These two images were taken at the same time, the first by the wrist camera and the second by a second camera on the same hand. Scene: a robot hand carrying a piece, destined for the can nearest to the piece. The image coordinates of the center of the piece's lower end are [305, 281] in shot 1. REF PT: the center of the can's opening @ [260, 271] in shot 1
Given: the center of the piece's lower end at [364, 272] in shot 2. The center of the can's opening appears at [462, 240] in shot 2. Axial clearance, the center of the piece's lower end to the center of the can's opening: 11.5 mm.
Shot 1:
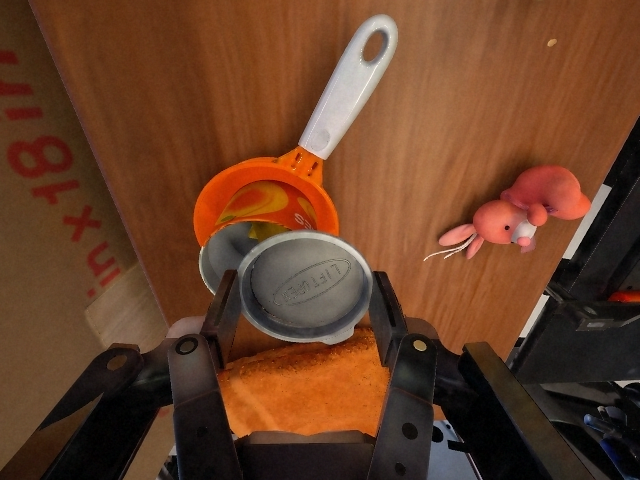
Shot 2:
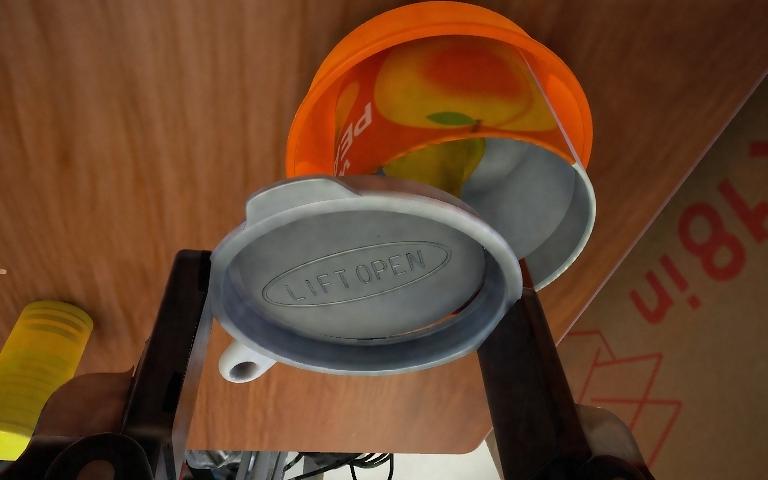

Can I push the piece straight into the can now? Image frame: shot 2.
No. Tilt the piece's tail end 3° to the near side, pivoting on its leading end. Shift the piece 24 mm right and 6 mm to the far side. Then guide it straight in.
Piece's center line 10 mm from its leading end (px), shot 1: [305, 294]
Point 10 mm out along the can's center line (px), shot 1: [257, 283]
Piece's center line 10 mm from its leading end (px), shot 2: [364, 310]
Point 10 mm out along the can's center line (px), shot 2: [469, 271]
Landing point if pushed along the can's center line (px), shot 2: [363, 236]
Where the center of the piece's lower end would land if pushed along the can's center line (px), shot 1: [305, 267]
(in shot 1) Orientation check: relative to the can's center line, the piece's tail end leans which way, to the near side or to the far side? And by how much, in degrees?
Near side, 4°
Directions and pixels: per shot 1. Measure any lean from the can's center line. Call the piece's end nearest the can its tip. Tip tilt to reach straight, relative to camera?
4° toward the camera.
